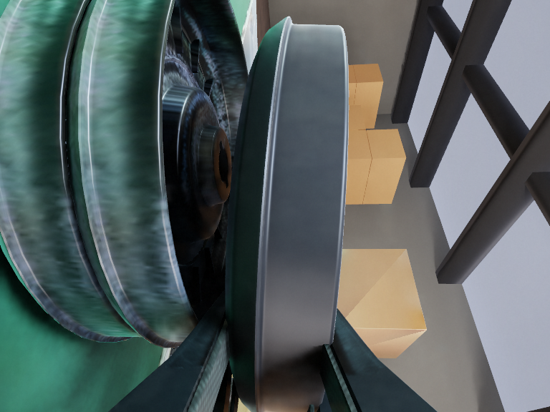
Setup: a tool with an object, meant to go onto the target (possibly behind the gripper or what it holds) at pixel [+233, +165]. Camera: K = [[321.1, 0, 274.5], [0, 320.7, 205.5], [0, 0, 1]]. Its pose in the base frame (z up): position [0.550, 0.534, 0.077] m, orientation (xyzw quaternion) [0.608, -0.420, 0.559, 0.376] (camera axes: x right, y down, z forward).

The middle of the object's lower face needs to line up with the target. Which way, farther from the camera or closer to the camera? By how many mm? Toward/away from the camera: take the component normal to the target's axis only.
1.5 mm farther

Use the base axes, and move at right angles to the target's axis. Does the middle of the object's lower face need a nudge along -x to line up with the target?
no

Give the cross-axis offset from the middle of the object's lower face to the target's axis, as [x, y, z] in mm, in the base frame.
[19.1, 7.0, 0.0]

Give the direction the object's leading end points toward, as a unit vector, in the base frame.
[0.07, 0.04, -1.00]

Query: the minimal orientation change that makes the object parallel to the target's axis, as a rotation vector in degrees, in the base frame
[-2, 4, 0]

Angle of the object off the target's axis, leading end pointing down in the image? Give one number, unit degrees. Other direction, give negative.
-4.7

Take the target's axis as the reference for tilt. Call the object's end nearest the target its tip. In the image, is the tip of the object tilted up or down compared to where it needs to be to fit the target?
up

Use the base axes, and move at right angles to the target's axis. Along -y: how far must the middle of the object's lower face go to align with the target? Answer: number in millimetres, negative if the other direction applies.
-7.0

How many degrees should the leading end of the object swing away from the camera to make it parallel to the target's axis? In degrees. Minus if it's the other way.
0.6

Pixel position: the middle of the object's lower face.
(260, 213)

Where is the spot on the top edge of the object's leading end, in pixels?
(269, 55)

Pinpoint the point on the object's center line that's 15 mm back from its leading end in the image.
(296, 216)

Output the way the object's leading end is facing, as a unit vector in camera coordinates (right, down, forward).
[-0.99, -0.07, 0.08]

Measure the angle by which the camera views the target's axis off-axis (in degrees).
77.5

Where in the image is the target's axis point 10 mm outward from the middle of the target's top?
(256, 164)

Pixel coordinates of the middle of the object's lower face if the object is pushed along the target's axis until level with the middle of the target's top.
(233, 213)

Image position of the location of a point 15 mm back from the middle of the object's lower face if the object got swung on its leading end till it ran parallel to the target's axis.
(296, 213)
